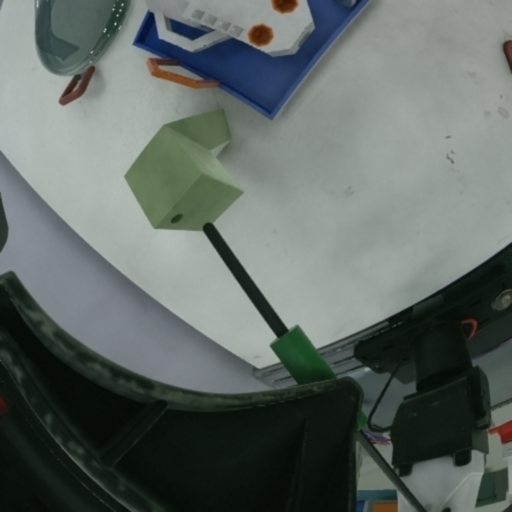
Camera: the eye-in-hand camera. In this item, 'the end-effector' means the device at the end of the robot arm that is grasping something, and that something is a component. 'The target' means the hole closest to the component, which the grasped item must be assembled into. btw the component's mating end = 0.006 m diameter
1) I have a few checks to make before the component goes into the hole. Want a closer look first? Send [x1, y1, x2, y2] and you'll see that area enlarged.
[140, 170, 250, 280]
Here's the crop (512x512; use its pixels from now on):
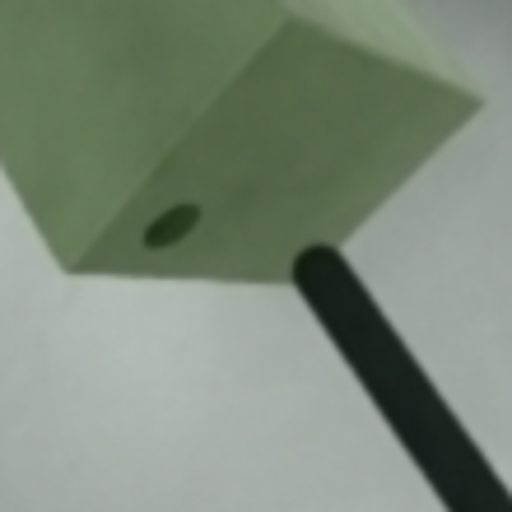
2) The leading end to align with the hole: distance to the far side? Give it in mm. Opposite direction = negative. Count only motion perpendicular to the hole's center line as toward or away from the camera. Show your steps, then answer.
Leading end at (305, 251), hole at (172, 226)
Gap along the axis ≈ 9.2 mm
Pushed straight in, it lands at (259, 186)
Its miss has a component of 18.3 px to the far side
Scale that way ≈ 4.43 px/mm
Offset = 18.3 / 4.43 = 4.1 mm
Answer: -4.1
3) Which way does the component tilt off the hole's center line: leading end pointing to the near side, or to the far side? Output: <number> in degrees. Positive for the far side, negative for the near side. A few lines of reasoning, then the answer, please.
Leading end at (305, 251)
20 mm back along its center line: (411, 404)
If it were straight, that would be at (417, 403)
The difference has a component of 2.3 px to the near side
At about 2.52 px/mm, that's 2.3 / 2.52 = 0.9 mm
Its rear end leans asin(0.9 / 20) = 3° that way, so its leading end points to the far side
Answer: +3
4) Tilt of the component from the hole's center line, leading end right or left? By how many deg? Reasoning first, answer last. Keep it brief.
Leading end at (305, 251)
20 mm back along its center line: (411, 404)
If it were straight, that would be at (417, 403)
The difference has a component of 6.1 px left
At about 10.28 px/mm, that's 6.1 / 10.28 = 0.6 mm
Its rear end leans asin(0.6 / 20) = 2° that way, so its leading end points right
Answer: right, 2°
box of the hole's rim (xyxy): [143, 203, 200, 249]
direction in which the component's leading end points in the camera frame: [-0.58, -0.79, 0.23]
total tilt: 3°
